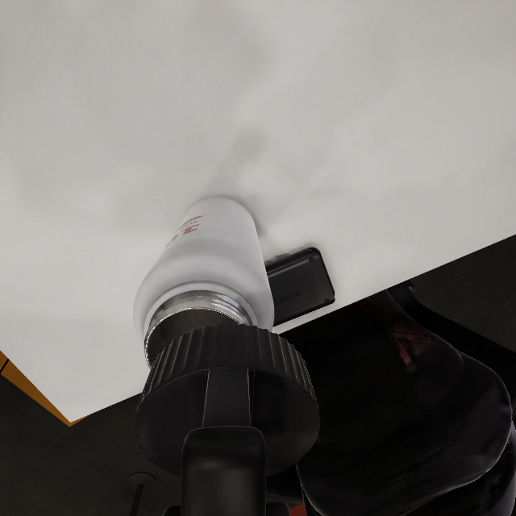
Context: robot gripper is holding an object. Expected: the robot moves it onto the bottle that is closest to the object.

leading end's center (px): (230, 384)
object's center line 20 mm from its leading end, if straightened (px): (229, 423)
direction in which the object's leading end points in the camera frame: [-0.06, -0.46, 0.89]
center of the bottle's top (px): (199, 353)

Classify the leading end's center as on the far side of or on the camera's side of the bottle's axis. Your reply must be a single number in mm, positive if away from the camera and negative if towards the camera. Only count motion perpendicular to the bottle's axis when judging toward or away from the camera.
-9.6

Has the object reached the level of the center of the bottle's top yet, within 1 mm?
no

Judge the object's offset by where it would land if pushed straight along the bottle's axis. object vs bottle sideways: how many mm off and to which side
15.9 mm, right

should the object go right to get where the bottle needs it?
no

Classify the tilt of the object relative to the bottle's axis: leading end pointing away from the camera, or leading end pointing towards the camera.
towards

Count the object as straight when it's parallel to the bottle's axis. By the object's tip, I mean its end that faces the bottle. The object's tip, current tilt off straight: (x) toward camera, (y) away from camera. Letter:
x
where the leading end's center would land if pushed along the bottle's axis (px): (230, 340)
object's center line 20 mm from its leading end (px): (229, 428)
